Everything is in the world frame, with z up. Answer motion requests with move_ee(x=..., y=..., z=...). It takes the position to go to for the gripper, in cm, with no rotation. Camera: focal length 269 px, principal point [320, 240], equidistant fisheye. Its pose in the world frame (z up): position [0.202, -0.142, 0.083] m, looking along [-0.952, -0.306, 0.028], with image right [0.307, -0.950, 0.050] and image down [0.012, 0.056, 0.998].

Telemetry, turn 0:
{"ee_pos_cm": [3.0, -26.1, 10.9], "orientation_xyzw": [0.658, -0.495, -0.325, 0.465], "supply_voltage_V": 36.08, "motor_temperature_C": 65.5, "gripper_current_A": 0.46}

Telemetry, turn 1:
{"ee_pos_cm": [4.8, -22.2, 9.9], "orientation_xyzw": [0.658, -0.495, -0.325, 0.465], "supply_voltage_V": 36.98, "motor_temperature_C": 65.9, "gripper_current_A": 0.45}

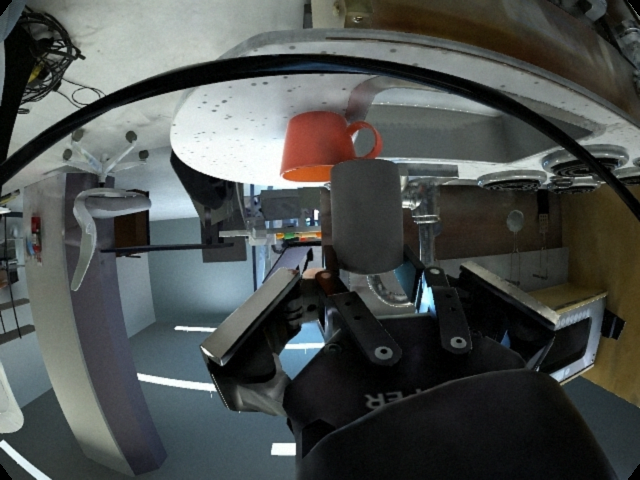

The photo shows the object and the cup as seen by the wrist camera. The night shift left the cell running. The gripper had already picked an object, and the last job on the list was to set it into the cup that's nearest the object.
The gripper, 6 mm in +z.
move_ee(x=4.8, y=-22.2, z=10.5)
